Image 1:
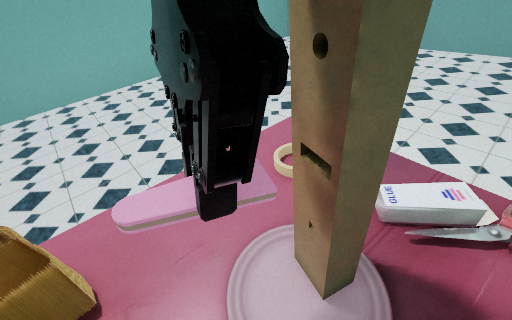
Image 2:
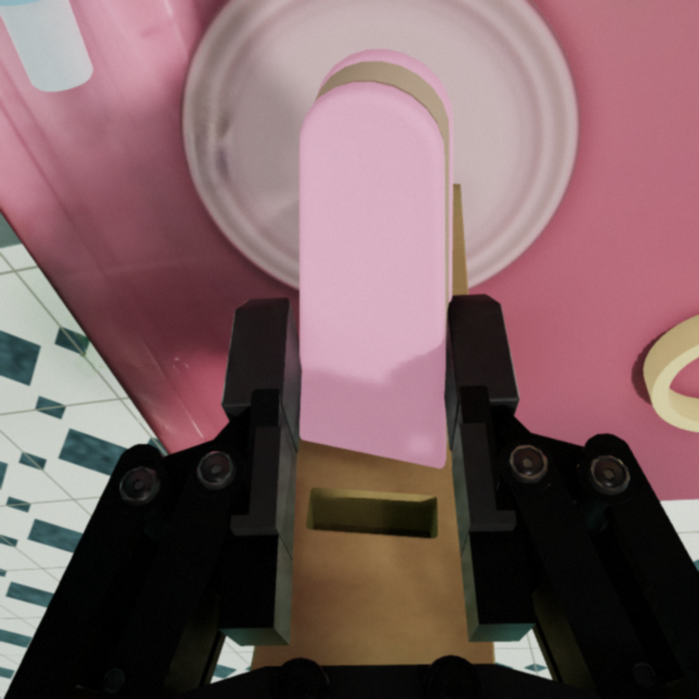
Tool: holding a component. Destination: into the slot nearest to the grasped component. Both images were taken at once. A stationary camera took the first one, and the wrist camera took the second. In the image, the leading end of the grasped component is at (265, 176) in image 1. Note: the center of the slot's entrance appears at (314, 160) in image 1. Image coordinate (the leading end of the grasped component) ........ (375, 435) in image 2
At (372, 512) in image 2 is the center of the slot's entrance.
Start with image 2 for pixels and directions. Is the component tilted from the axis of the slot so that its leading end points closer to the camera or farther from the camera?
Farther
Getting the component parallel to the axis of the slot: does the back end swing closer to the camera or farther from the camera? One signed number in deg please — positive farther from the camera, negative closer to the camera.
8.1
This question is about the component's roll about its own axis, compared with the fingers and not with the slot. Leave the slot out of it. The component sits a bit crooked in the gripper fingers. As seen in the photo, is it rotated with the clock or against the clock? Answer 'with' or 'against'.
with
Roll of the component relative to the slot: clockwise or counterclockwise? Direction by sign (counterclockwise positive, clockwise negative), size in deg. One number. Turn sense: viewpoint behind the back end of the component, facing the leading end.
-9.3
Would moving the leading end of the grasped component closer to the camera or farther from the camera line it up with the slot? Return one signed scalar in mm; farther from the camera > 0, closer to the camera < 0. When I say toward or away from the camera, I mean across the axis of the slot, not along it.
3.2
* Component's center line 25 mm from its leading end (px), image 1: (225, 187)
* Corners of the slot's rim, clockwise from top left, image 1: (300, 141), (331, 166), (330, 181), (300, 155)
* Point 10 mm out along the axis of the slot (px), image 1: (301, 165)
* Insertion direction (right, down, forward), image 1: [0.90, -0.33, 0.28]
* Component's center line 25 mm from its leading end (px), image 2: (377, 366)
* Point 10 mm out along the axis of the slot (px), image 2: (373, 490)
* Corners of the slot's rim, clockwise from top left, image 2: (311, 487), (437, 495), (437, 538), (305, 529)
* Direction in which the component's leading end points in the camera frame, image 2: [0.02, 0.59, 0.81]
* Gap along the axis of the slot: 35.9 mm
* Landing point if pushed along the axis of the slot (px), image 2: (371, 523)
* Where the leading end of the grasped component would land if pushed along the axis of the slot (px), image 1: (314, 156)
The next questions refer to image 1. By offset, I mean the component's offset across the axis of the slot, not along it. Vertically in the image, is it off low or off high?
High
